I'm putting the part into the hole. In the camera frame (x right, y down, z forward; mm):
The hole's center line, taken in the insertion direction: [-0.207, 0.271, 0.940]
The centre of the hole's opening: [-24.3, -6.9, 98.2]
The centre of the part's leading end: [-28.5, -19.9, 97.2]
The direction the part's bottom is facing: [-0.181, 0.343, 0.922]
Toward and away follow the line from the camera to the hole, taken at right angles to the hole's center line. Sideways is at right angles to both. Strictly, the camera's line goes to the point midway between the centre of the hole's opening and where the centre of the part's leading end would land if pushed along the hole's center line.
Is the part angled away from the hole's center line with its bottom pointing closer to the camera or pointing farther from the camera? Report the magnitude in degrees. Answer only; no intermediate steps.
Closer, 4°
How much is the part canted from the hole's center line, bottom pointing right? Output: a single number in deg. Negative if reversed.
1
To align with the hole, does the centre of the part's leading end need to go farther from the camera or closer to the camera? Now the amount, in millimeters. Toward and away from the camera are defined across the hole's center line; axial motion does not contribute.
Closer, 12.9 mm
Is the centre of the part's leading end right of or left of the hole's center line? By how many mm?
Left, 2.8 mm
